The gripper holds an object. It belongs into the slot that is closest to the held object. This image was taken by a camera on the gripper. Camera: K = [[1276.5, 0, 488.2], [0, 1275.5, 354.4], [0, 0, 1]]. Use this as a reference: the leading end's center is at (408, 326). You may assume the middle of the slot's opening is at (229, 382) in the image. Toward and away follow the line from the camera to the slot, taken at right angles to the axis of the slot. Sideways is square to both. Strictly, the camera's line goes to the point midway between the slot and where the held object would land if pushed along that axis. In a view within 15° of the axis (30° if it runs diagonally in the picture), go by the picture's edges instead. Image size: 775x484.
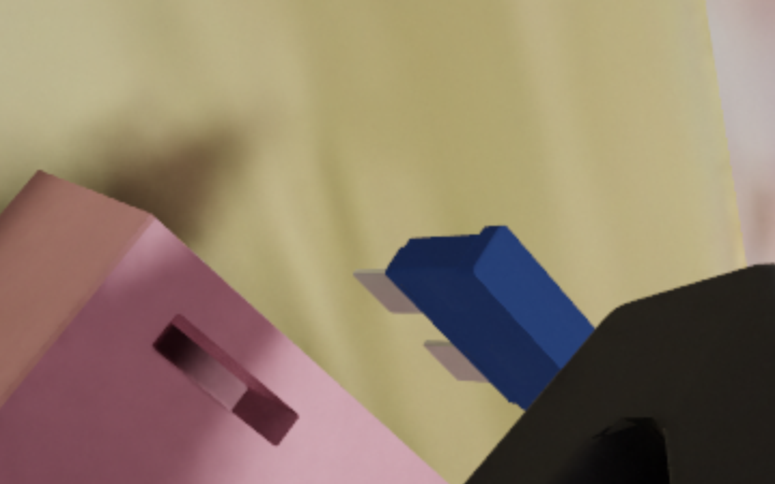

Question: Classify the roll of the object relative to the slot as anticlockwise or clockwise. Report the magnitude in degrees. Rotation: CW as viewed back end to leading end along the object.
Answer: 2° clockwise
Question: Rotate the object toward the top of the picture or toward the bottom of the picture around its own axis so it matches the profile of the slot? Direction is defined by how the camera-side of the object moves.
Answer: down
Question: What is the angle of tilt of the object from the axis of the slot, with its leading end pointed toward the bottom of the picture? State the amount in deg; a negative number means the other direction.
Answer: 12
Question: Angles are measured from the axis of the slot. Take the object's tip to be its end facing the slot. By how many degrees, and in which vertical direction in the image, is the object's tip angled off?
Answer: 12° down
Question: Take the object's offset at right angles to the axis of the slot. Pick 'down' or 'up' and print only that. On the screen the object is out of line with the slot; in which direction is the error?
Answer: up
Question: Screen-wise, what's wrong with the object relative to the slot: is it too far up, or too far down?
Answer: It's too far up on the screen.
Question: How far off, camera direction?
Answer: 4.9 mm too close to the camera.
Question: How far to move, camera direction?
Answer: 4.9 mm away from the camera.
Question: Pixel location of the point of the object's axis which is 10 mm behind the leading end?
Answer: (489, 329)
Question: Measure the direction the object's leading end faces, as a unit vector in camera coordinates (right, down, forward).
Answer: [-0.66, -0.04, 0.75]
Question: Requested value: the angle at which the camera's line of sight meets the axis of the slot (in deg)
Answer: 33
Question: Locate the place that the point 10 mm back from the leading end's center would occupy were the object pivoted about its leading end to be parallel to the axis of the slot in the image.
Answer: (486, 358)
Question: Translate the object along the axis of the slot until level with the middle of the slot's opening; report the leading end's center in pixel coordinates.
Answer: (242, 259)
